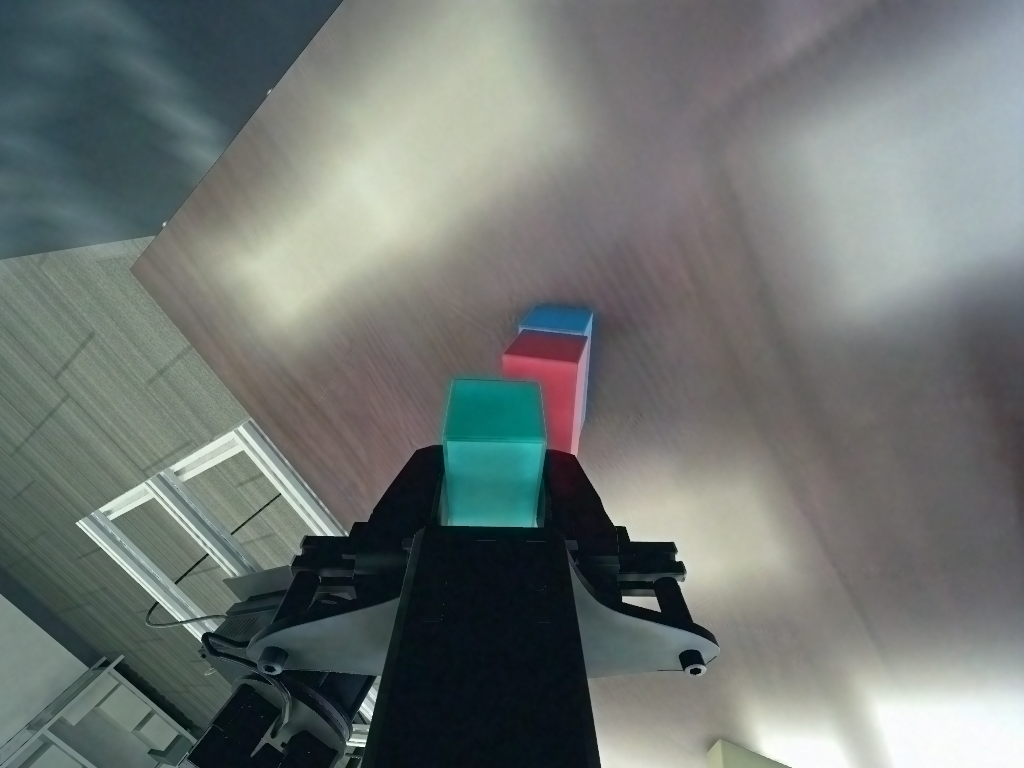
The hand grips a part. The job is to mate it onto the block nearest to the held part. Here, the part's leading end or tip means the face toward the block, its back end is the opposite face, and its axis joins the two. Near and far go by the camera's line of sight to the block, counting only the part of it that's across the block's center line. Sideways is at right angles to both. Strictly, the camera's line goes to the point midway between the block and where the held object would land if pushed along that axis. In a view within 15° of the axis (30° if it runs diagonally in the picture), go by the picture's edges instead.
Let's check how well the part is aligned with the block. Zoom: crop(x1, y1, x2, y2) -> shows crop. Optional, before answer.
crop(370, 290, 650, 570)
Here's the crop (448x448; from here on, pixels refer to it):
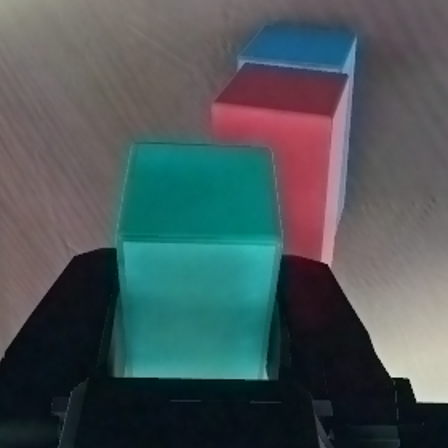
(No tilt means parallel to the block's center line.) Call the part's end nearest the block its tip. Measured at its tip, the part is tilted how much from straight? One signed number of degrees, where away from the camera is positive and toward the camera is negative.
-3°
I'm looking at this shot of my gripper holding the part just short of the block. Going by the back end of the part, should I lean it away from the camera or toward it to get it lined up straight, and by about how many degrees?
Toward the camera, 3°
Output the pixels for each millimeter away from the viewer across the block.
3.3
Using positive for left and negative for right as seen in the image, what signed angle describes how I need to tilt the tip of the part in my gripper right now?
-21°
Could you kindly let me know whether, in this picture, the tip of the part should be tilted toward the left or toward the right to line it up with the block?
The tip should be tilted toward the right.
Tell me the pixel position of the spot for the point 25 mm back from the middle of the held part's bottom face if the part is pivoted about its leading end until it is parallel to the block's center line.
(158, 311)
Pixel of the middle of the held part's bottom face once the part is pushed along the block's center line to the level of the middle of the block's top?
(218, 208)
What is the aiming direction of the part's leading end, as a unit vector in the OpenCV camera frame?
[-0.01, -0.63, 0.78]
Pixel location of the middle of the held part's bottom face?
(199, 241)
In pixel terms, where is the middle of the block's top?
(266, 218)
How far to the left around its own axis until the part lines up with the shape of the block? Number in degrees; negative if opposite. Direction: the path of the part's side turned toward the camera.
4
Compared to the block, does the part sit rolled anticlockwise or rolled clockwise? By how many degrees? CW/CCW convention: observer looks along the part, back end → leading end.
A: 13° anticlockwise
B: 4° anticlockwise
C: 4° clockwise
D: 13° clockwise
C
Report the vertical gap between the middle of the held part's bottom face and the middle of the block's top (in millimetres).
15 mm
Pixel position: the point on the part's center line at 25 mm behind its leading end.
(197, 330)
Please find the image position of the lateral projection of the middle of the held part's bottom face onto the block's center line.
(250, 253)
